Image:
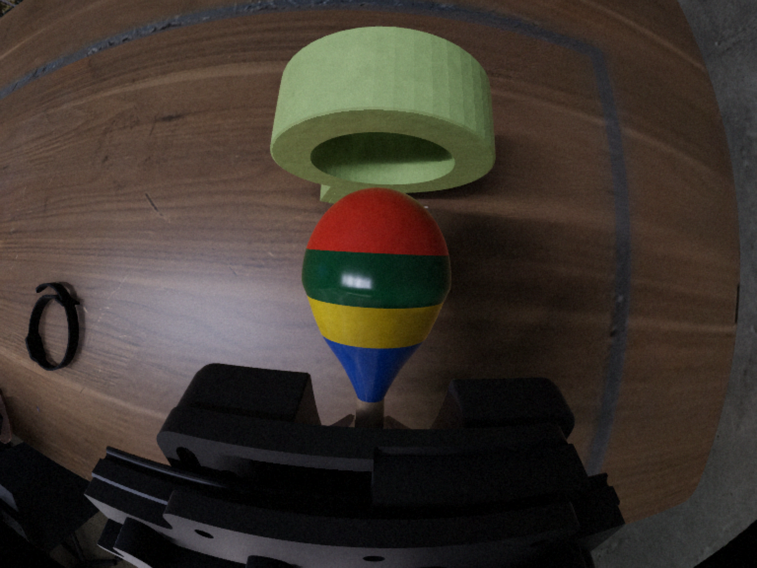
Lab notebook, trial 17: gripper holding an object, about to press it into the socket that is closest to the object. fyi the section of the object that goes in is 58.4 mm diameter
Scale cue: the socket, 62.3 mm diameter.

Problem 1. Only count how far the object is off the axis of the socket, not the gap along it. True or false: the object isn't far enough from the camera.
True
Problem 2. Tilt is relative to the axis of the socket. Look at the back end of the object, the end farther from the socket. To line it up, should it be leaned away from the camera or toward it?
Toward it
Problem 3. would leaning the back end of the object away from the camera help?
no
